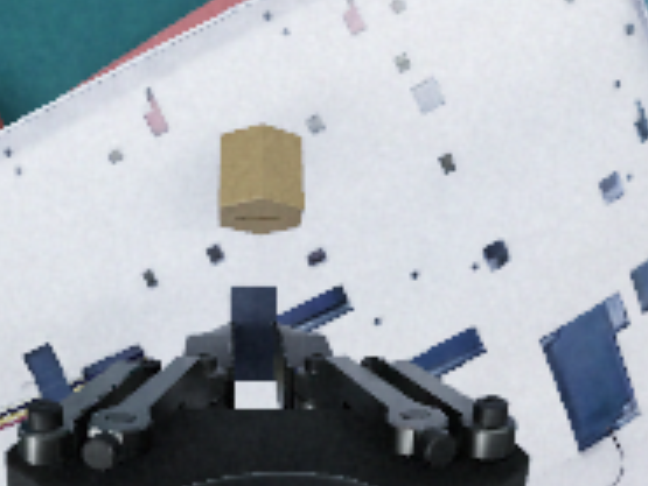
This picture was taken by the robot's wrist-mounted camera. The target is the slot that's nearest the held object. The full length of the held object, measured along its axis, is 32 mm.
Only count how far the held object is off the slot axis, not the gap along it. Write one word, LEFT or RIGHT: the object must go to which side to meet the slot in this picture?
RIGHT

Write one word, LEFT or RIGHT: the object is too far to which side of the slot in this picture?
LEFT

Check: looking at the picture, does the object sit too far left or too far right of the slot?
Too far left
